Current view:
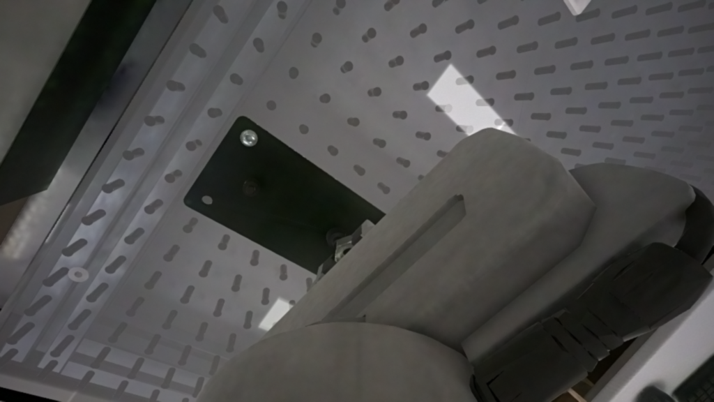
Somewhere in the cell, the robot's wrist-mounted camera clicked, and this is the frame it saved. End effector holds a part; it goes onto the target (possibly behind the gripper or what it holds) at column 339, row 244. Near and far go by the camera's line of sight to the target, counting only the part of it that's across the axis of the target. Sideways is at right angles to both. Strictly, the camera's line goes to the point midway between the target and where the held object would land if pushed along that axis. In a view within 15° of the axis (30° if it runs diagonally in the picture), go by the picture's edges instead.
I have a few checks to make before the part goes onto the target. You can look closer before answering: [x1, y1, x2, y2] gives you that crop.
[290, 200, 390, 300]
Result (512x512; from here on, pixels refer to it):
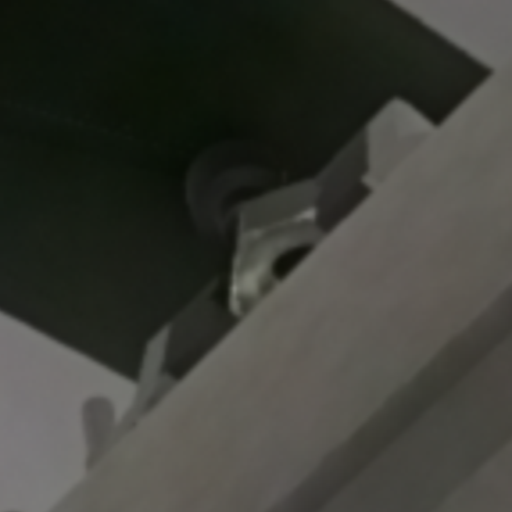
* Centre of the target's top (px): [252, 228]
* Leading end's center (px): [308, 247]
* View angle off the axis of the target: 28.0 degrees
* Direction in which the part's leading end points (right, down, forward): [-0.03, -0.31, 0.95]
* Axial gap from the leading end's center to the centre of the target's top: 9.8 mm
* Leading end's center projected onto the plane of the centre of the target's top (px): [293, 215]
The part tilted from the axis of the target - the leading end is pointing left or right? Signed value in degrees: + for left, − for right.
-11.3
